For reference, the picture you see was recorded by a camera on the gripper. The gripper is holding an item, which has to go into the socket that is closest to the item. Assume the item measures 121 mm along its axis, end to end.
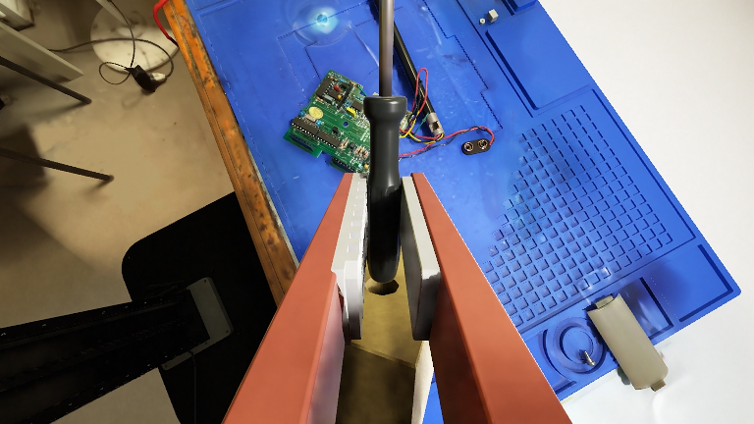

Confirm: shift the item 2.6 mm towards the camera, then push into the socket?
No. That move goes the wrong way. Tilt the item's tail end 14° away from the camera, pivoting on its leading end. Shift the item 2.6 mm away from the camera. Then slide it straight in.

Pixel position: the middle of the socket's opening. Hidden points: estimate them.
(381, 285)

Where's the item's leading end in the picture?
(382, 276)

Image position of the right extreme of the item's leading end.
(395, 276)

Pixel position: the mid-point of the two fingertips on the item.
(383, 202)

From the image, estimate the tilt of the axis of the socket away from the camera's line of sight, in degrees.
57°

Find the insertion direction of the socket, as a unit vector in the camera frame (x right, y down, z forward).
[-0.02, 0.96, 0.28]

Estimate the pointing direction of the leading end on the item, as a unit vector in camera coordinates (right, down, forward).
[0.00, 0.87, 0.49]

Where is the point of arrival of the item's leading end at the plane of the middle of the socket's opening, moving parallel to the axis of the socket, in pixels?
(382, 289)
